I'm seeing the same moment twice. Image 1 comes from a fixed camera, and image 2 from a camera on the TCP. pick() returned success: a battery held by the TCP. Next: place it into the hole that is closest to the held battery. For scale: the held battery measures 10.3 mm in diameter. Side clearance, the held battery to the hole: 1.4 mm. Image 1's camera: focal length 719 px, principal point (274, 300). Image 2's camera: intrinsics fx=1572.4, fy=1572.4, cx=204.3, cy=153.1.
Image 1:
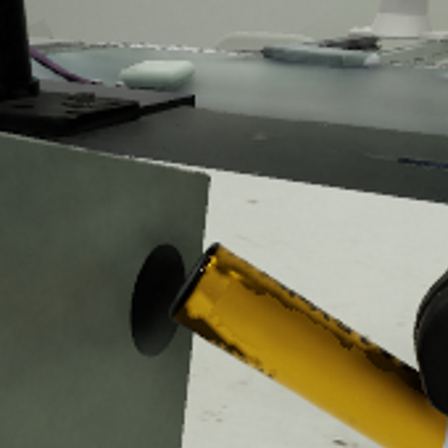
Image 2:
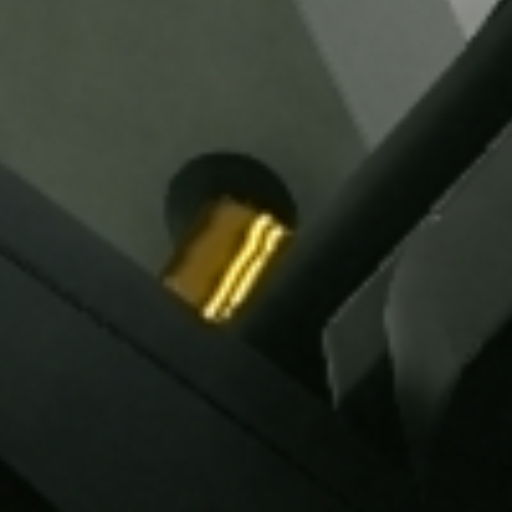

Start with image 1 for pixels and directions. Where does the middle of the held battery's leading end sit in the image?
(189, 278)

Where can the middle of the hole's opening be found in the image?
(160, 300)

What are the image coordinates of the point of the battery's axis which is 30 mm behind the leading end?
(400, 409)

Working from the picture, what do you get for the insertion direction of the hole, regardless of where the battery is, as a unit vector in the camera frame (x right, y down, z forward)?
[-0.94, -0.16, 0.30]

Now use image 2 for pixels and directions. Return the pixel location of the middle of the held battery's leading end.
(254, 233)

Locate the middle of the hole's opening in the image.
(231, 220)

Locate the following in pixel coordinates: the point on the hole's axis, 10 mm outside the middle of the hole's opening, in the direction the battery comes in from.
(188, 259)

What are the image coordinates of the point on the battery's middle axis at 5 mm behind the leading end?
(227, 278)

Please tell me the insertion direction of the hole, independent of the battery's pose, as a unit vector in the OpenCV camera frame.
[0.37, -0.29, 0.88]

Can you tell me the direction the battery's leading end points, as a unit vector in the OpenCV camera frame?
[0.47, -0.75, 0.46]

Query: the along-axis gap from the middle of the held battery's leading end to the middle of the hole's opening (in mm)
2.7 mm

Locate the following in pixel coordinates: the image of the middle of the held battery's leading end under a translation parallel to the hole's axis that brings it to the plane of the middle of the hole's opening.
(265, 222)

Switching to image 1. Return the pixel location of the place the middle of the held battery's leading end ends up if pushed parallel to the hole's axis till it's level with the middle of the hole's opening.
(168, 274)

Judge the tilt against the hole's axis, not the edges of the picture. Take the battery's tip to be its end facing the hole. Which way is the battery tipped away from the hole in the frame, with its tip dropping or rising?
rising

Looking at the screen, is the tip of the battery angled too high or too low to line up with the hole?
Too high

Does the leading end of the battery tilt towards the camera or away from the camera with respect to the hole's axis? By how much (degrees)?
Towards, 30°

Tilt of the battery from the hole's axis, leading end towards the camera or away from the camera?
Towards

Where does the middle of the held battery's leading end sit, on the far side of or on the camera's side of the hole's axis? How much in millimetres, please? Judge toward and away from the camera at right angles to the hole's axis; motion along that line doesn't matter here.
Far side, 0.9 mm
